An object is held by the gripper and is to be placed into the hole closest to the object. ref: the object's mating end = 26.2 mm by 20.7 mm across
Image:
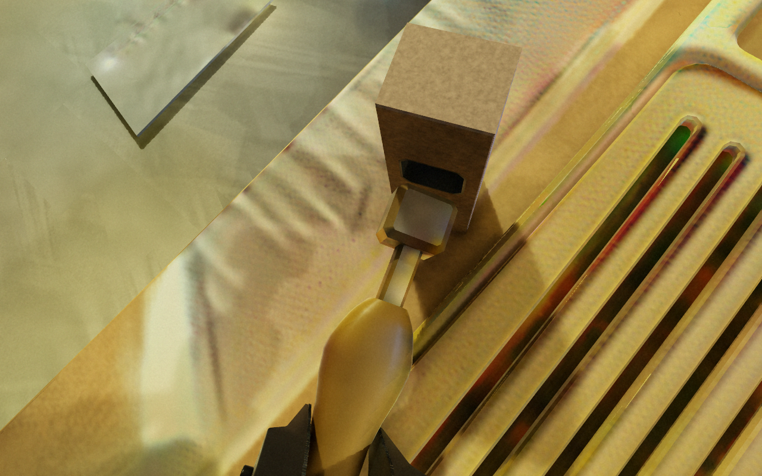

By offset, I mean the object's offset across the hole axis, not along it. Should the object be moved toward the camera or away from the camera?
away from the camera
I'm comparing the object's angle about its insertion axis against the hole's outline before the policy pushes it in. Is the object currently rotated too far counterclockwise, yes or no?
No.
